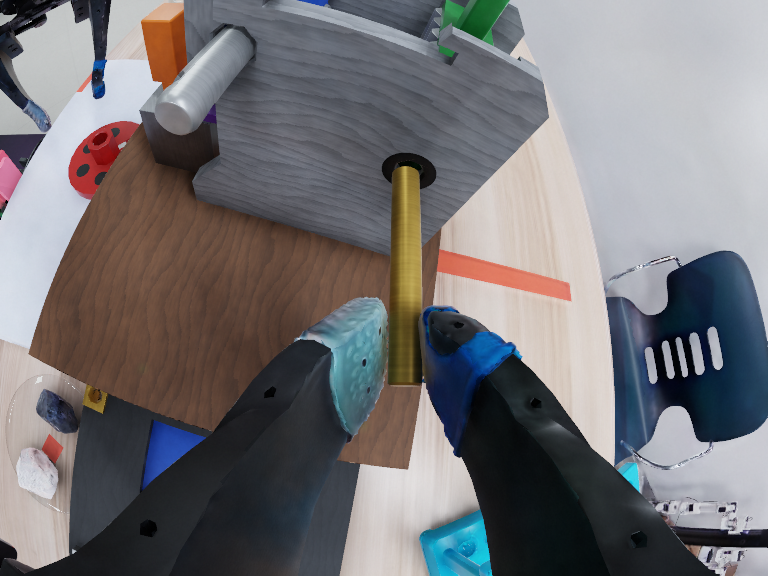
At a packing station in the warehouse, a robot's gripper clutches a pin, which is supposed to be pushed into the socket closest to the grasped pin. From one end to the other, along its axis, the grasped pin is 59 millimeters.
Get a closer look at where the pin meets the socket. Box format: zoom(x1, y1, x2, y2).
zoom(300, 70, 520, 290)
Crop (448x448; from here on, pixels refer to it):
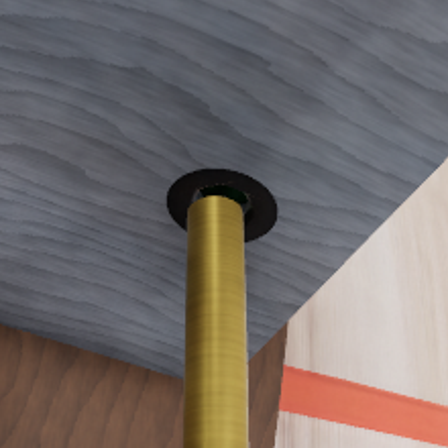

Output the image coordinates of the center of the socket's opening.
x=222, y=207

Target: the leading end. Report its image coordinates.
x=215, y=210

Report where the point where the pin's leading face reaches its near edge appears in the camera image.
x=218, y=193

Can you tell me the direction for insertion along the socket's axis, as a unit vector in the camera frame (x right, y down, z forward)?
[0.19, -0.91, 0.38]

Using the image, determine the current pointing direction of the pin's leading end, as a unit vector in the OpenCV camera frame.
[0.03, -0.94, 0.34]

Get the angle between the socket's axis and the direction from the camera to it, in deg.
48 deg

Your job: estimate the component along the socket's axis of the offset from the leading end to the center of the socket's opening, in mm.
8.4 mm

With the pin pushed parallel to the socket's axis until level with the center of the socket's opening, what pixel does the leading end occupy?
x=223, y=171

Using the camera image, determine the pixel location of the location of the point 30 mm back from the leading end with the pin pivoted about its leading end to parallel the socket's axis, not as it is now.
x=176, y=392

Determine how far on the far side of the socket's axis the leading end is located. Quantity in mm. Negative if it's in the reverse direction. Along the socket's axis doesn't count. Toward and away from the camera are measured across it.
-8.3

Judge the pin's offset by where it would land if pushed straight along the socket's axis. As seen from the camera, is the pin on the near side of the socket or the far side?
near

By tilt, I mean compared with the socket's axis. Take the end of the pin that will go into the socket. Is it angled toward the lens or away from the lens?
Toward the lens

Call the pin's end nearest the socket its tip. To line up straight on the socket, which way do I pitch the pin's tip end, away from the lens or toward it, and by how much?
Away from the lens, 2°

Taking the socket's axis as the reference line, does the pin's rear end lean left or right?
Right

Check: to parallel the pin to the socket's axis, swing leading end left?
No

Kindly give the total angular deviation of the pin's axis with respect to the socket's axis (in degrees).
10 deg
